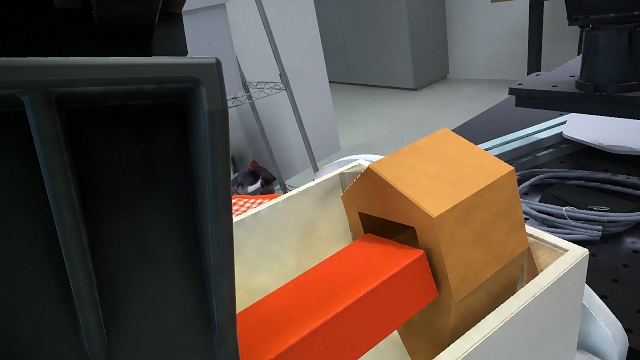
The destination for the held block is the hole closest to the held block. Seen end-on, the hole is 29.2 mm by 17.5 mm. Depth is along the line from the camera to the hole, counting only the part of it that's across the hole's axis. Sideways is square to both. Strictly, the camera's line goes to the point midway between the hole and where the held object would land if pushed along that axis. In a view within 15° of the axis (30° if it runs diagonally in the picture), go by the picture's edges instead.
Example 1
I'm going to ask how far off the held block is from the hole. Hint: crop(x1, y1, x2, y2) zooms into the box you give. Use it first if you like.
crop(180, 30, 510, 360)
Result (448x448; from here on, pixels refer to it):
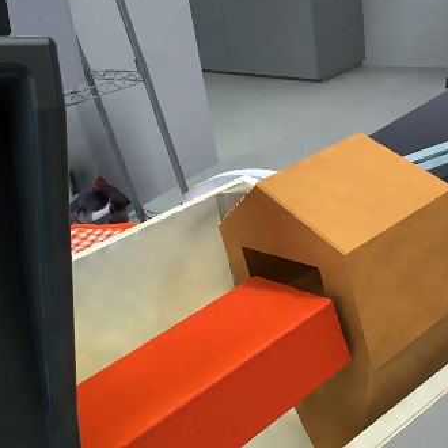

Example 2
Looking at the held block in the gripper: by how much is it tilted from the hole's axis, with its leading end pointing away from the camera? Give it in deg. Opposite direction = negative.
-1

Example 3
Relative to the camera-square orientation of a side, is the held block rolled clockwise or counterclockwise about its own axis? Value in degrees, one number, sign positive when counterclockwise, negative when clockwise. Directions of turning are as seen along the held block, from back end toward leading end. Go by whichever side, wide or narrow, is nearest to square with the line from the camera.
-34

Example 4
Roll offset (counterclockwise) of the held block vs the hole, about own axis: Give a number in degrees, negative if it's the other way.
2

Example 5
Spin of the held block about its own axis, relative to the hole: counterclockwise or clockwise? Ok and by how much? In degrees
2 deg counterclockwise

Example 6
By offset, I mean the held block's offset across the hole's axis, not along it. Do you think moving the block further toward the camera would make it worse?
Yes

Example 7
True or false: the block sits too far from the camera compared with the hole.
False

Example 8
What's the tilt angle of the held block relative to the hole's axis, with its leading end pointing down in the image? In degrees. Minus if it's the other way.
-1
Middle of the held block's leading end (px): (300, 314)
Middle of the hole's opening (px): (285, 287)
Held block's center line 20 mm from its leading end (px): (233, 360)
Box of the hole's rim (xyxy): [240, 246, 337, 337]
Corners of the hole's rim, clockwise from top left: (240, 246), (318, 267), (337, 337), (258, 303)
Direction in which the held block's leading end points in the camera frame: [0.81, -0.41, 0.41]
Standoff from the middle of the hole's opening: 2 mm
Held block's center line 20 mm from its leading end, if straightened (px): (232, 358)
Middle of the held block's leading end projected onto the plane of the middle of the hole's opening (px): (307, 309)
